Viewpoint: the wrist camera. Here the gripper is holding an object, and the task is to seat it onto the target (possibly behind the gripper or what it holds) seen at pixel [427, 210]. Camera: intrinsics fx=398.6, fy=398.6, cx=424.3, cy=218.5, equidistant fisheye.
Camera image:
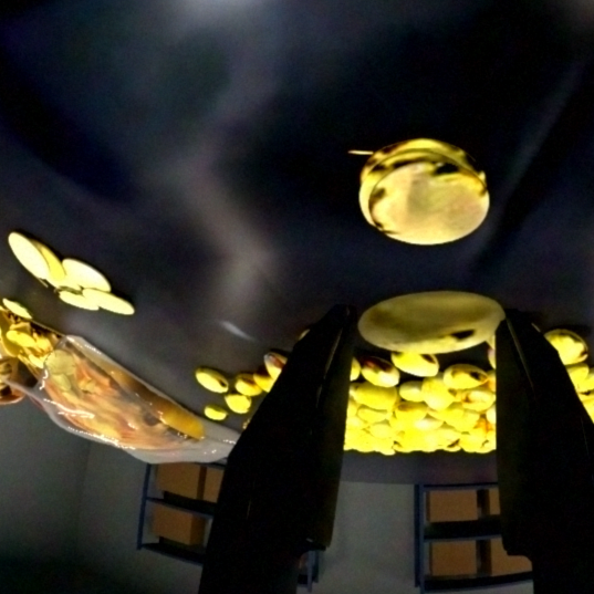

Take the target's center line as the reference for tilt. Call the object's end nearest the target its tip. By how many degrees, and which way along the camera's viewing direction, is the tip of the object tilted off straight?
4° toward the camera

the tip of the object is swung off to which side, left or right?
left
